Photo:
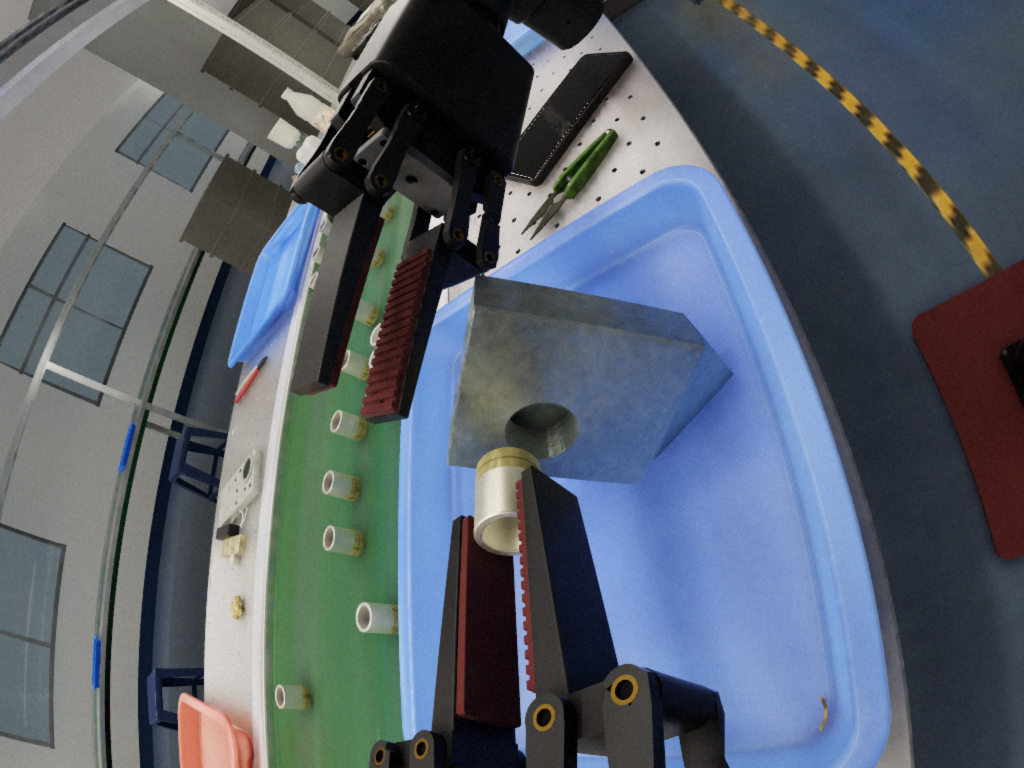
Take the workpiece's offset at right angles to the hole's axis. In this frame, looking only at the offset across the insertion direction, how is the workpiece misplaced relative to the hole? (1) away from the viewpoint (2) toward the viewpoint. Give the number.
1
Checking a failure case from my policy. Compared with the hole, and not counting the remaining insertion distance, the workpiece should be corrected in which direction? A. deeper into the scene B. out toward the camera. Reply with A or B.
B
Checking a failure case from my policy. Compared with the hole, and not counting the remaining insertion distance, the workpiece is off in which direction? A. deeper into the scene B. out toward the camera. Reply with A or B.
A
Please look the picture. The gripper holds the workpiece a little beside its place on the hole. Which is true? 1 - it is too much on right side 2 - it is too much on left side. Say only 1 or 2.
2
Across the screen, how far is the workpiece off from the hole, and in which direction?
13.6 mm to the left
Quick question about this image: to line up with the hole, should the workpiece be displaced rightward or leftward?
It should be displaced rightward.
